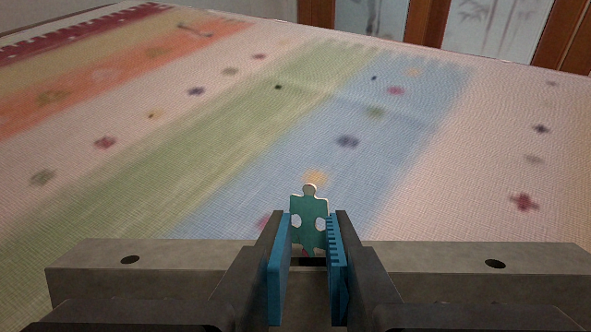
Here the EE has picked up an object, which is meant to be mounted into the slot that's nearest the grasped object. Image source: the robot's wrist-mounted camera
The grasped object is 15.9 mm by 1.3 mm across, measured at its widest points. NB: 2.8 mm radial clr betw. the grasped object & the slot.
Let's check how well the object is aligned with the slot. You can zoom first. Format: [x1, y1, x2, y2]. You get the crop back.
[230, 150, 360, 280]
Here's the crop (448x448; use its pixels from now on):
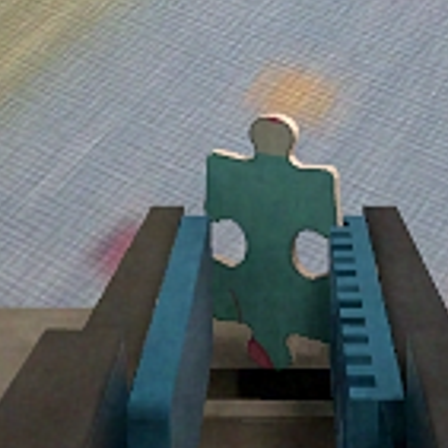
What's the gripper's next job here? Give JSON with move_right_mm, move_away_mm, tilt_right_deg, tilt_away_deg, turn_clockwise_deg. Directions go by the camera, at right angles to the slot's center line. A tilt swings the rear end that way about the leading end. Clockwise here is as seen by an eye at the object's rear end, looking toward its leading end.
{"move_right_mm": -0.4, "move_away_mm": 0.1, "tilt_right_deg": 0, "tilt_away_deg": 0, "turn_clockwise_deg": -24}
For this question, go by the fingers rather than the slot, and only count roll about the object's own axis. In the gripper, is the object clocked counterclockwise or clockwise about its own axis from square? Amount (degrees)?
clockwise, 24°
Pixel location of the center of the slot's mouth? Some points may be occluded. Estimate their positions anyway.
(268, 383)
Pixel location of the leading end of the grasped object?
(271, 367)
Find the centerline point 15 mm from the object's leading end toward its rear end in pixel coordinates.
(271, 241)
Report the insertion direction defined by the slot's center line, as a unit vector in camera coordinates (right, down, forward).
[0.02, 0.97, 0.26]
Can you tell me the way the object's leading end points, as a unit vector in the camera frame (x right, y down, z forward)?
[0.01, 0.97, 0.25]
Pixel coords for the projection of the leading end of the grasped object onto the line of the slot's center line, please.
(268, 366)
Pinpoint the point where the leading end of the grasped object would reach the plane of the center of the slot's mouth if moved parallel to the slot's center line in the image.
(271, 384)
